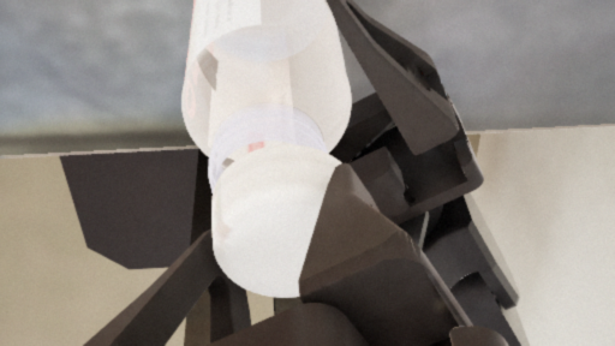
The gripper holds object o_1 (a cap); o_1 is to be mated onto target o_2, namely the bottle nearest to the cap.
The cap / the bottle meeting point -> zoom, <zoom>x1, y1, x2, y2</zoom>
<zoom>100, 30, 350, 280</zoom>
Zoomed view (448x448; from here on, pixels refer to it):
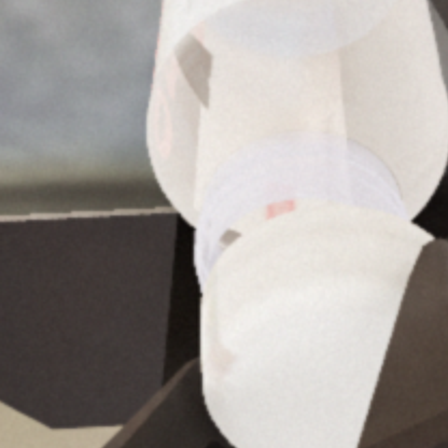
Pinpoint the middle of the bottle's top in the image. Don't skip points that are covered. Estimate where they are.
[305, 278]
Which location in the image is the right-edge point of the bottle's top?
[411, 272]
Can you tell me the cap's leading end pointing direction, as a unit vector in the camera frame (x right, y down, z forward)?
[-0.06, -0.62, 0.78]
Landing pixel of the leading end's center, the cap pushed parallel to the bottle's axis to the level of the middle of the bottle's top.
[331, 276]
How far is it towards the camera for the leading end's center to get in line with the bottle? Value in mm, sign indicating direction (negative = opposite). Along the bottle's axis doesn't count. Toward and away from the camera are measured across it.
-0.1
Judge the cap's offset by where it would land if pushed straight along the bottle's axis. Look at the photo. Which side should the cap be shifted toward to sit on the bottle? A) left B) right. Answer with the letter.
A
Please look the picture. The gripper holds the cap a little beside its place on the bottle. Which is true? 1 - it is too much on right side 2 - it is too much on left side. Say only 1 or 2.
1
